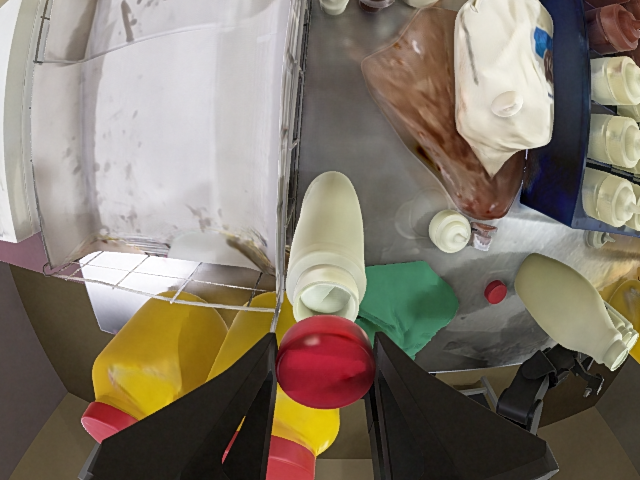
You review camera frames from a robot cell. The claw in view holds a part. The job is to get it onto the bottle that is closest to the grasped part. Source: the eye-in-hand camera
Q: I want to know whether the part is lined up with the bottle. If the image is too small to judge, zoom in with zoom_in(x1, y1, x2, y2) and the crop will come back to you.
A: zoom_in(240, 220, 440, 420)
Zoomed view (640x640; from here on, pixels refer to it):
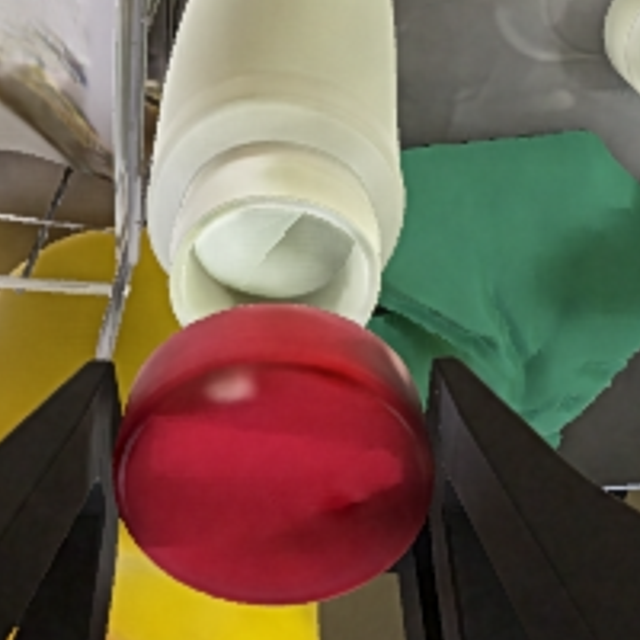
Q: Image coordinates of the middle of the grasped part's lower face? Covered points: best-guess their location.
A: (274, 434)
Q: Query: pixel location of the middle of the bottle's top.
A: (274, 288)
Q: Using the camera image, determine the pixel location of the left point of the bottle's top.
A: (166, 287)
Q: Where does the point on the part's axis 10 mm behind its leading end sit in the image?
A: (273, 480)
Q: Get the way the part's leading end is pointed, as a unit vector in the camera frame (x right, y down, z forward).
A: [0.03, -0.18, 0.98]
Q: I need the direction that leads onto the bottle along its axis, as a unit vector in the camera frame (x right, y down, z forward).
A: [0.02, -0.36, 0.93]
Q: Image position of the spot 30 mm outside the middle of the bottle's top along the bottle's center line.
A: (273, 422)
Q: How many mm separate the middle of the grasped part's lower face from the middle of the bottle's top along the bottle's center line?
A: 29.9 mm
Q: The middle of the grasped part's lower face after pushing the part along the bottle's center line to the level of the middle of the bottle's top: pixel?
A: (274, 300)
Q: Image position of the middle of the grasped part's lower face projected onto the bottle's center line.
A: (273, 422)
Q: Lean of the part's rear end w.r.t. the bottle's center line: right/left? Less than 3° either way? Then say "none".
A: none
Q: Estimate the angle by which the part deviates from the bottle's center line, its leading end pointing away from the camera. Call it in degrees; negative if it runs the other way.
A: 10.3
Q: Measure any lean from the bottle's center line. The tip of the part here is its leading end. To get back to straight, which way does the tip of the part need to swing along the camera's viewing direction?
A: Toward the camera
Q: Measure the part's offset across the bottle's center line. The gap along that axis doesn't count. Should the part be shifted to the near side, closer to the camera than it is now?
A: Yes
